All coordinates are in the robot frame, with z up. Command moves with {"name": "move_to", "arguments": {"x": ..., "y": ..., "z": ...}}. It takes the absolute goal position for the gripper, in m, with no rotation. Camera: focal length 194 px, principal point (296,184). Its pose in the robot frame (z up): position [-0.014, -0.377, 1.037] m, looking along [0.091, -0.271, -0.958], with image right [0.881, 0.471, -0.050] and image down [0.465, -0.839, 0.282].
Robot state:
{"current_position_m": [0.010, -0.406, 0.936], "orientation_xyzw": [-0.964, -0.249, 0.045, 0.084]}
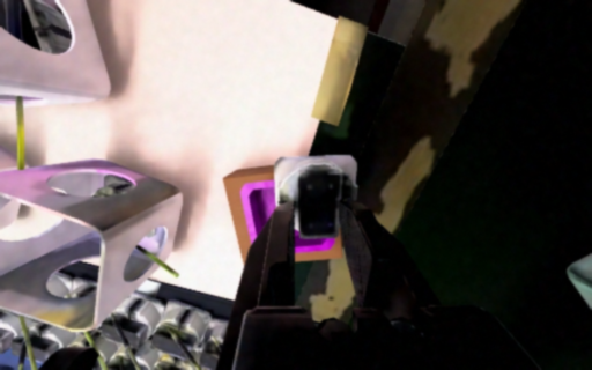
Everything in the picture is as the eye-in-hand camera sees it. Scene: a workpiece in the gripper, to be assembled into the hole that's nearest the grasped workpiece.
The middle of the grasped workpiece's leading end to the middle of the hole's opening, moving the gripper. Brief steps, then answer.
Now at [0.010, -0.406, 0.936]
Move by [-0.005, -0.028, -0.006]
x: 0.010 - 0.005 = 0.005
y: -0.406 - 0.028 = -0.434
z: 0.936 - 0.006 = 0.930
So: {"name": "move_to", "arguments": {"x": 0.005, "y": -0.434, "z": 0.930}}

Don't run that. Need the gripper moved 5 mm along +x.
{"name": "move_to", "arguments": {"x": 0.015, "y": -0.406, "z": 0.936}}
